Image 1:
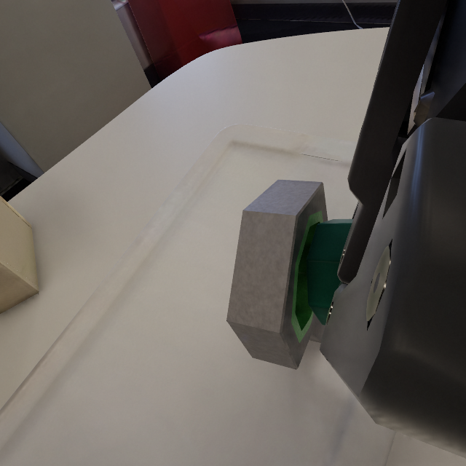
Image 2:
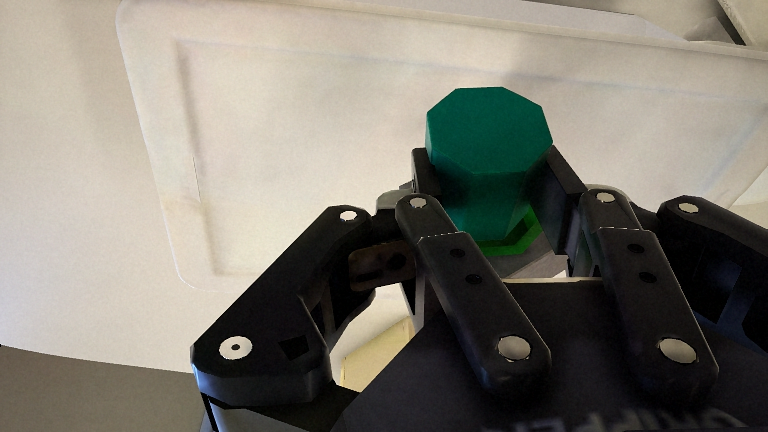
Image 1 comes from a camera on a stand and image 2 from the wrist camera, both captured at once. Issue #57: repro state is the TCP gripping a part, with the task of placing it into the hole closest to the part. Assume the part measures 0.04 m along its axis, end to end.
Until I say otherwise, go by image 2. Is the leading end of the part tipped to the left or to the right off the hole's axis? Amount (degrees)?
left, 4°

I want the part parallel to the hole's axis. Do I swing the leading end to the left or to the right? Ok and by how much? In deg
right, 4°

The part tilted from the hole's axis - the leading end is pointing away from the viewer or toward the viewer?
away

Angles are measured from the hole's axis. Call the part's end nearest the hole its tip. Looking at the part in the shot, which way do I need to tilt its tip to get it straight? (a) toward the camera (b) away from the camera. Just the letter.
a

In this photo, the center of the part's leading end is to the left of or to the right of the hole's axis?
left

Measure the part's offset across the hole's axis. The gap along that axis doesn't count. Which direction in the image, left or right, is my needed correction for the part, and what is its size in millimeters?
Right, 3.4 mm
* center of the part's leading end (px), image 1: [325, 270]
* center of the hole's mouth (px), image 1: [310, 274]
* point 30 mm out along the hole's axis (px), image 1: [397, 288]
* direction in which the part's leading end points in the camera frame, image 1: [-0.83, -0.01, 0.56]
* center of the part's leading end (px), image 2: [473, 199]
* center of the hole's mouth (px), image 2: [481, 209]
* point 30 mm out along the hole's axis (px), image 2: [488, 146]
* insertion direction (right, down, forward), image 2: [0.06, 0.71, 0.70]
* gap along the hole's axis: 4.8 mm
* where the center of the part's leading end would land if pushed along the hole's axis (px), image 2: [472, 208]
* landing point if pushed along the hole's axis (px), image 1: [313, 268]

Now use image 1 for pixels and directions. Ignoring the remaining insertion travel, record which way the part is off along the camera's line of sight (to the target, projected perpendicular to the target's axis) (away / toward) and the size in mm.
Away, 2.2 mm
